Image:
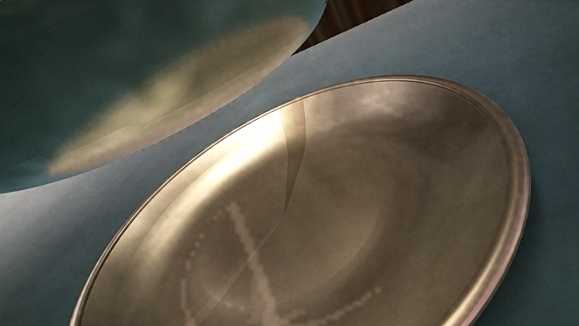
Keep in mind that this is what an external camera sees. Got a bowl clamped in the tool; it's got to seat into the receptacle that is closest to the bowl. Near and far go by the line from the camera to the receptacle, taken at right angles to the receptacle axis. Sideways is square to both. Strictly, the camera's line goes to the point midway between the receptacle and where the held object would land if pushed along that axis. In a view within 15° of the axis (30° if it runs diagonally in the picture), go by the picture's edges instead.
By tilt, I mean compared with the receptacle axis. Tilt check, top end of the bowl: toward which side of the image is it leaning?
Right
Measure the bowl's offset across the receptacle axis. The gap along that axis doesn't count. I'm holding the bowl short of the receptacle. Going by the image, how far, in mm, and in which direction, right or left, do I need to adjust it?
9 mm, right
